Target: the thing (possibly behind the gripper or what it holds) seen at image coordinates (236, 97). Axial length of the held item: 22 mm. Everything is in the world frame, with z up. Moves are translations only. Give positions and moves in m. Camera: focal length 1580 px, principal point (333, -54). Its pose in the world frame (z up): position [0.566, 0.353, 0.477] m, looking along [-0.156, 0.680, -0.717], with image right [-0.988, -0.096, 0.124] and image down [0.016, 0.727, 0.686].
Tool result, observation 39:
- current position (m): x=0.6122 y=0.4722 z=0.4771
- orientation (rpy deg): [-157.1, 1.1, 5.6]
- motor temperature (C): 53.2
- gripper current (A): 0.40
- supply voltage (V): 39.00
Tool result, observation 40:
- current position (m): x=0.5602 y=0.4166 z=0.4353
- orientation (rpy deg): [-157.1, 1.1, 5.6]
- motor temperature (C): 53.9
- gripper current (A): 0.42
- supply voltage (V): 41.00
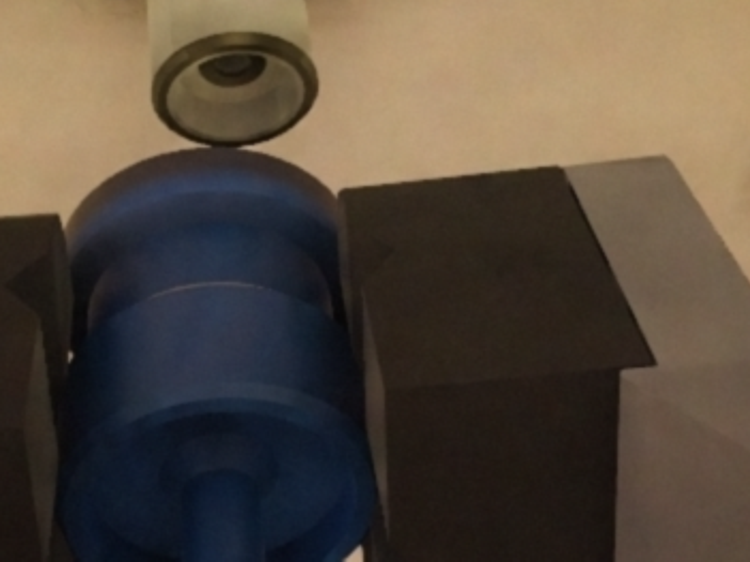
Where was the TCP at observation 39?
x=0.6122 y=0.4722 z=0.4771

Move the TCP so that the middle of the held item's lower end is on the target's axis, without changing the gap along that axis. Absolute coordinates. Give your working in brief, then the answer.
Now at x=0.5602 y=0.4166 z=0.4353
Move by x=-0.0017 y=-0.0040 z=0.0000
x: 0.5602 - 0.0017 = 0.5585
y: 0.4166 - 0.0040 = 0.4126
z: 0.4353 + 0.0000 = 0.4353
Final answer: x=0.5585 y=0.4126 z=0.4353

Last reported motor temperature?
53.9 C
